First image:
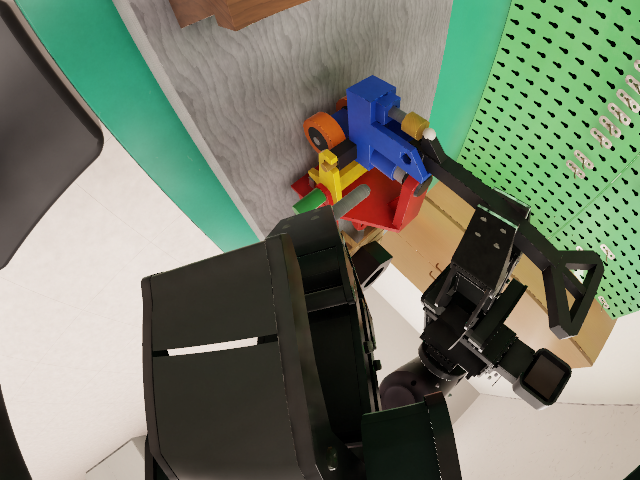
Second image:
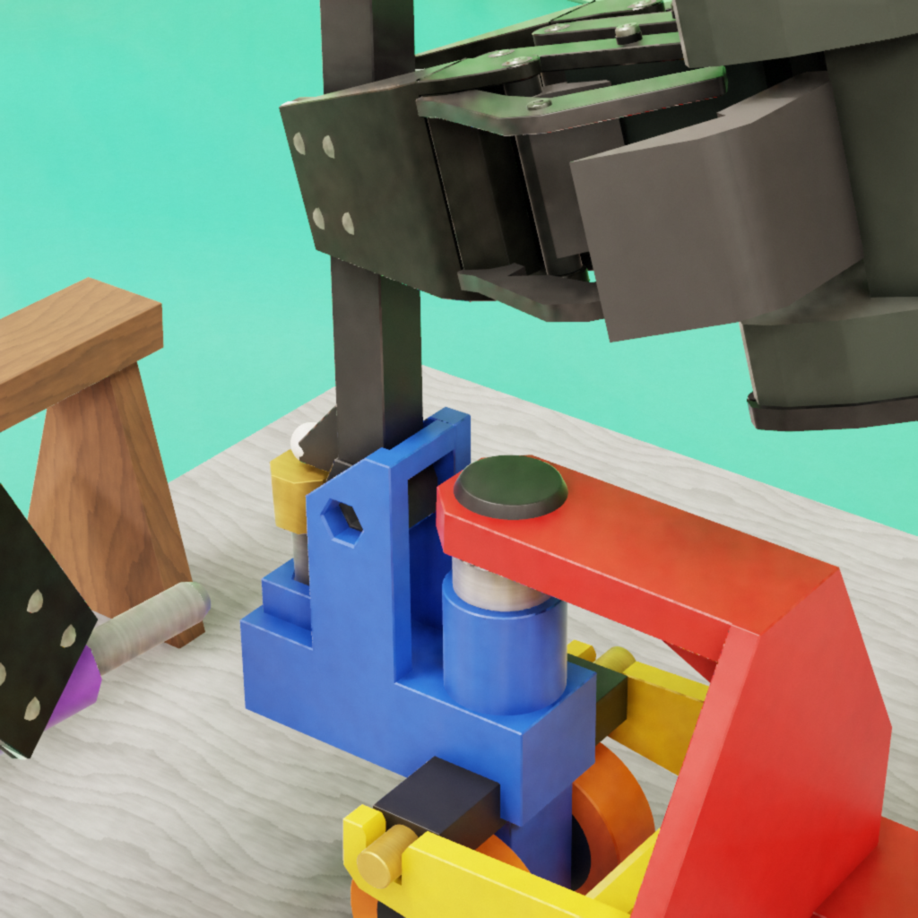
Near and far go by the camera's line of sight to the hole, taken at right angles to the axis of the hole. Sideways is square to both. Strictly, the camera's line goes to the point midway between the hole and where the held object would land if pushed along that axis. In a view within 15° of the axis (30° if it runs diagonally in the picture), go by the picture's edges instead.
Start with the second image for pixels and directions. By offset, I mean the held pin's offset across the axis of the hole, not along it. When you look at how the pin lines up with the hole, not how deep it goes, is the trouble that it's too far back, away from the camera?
Yes
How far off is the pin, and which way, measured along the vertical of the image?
3.2 mm toward the top
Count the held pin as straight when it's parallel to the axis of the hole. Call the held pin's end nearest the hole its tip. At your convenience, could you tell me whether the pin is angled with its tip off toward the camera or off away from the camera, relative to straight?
Toward
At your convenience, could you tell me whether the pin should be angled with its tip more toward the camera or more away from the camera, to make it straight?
Away
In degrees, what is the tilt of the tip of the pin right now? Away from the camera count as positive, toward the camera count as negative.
-2°
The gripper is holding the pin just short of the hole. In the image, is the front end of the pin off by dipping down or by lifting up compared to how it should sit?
down
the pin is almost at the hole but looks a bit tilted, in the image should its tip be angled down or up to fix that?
its tip should be angled up.
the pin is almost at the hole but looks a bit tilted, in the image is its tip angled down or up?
its tip is angled down.
